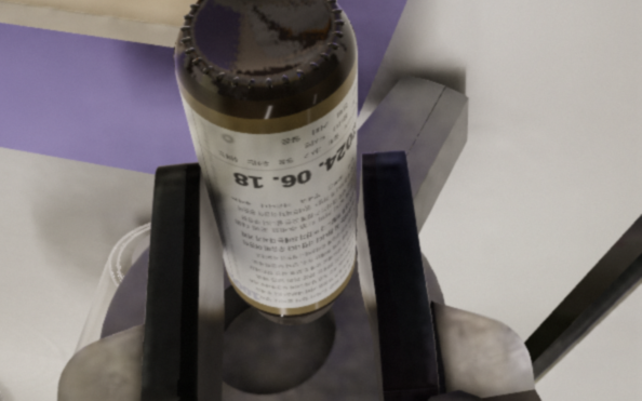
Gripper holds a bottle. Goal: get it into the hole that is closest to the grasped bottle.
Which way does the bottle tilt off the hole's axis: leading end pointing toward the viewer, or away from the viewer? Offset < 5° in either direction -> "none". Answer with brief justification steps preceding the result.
Leading end at [293, 282]
50 mm back along its center line: [274, 124]
If it were straight, that would be at [242, 118]
The difference has a component of 14.8 px toward the viewer
At about 5.09 px/mm, that's 14.8 / 5.09 = 2.9 mm
Its tail end leans asin(2.9 / 50) = 3° that way, so its leading end points away from the viewer
Final answer: none
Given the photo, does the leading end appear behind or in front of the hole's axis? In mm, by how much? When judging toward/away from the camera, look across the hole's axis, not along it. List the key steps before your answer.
Leading end at [293, 282], hole at [268, 329]
Gap along the axis ≈ 11.2 mm
Pushed straight in, it lands at [301, 308]
Its miss has a component of 8.0 px away from the viewer
Scale that way ≈ 4.3 px/mm
Offset = 8.0 / 4.3 = 1.9 mm
Final answer: behind, 1.9 mm
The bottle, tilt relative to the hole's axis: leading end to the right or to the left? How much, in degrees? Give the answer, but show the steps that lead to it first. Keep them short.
Leading end at [293, 282]
50 mm back along its center line: [274, 124]
If it were straight, that would be at [242, 118]
The difference has a component of 27.8 px to the right
At about 6.79 px/mm, that's 27.8 / 6.79 = 4.1 mm
Its tail end leans asin(4.1 / 50) = 5° that way, so its leading end points to the left
Final answer: left, 5°
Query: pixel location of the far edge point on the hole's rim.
[249, 274]
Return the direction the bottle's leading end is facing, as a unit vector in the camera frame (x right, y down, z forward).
[0.05, 0.56, 0.82]
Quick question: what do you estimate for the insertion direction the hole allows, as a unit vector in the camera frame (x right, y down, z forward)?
[0.15, 0.58, 0.80]
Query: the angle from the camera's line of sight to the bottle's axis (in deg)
28°
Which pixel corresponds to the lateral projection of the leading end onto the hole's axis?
[258, 304]
